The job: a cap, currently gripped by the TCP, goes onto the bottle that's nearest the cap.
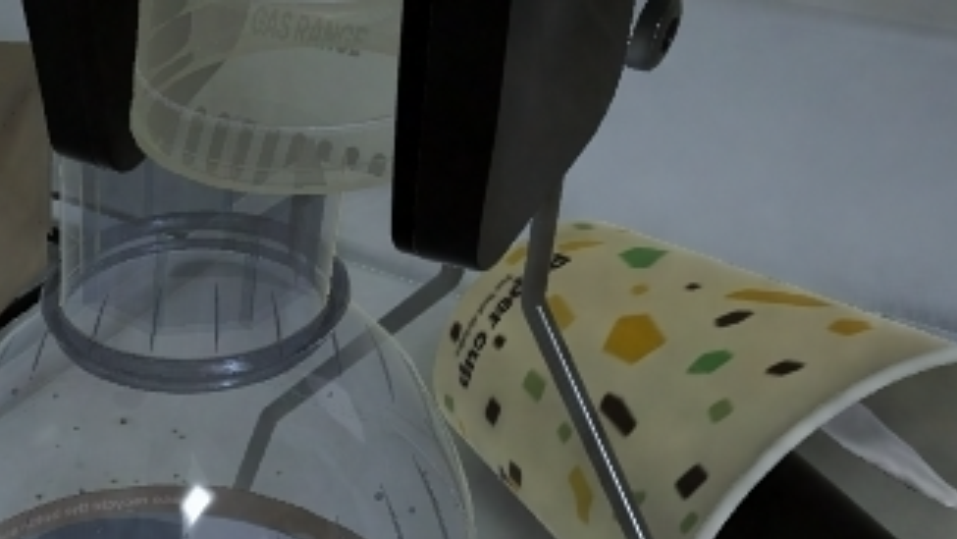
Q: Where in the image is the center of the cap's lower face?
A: (302, 112)
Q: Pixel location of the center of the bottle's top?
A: (200, 172)
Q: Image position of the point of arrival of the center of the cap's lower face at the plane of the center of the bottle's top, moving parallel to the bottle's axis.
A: (292, 195)
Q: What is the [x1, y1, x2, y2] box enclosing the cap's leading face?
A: [129, 40, 482, 195]
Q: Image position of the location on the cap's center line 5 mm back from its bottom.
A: (310, 48)
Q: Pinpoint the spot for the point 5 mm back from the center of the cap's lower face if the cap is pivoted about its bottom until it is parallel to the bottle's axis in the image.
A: (309, 47)
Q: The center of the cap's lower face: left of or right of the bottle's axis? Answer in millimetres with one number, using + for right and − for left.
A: +7.9
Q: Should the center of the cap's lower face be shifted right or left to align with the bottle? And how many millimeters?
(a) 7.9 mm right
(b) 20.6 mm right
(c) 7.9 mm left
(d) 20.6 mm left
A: c
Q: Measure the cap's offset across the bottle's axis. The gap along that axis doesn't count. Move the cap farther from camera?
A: Yes
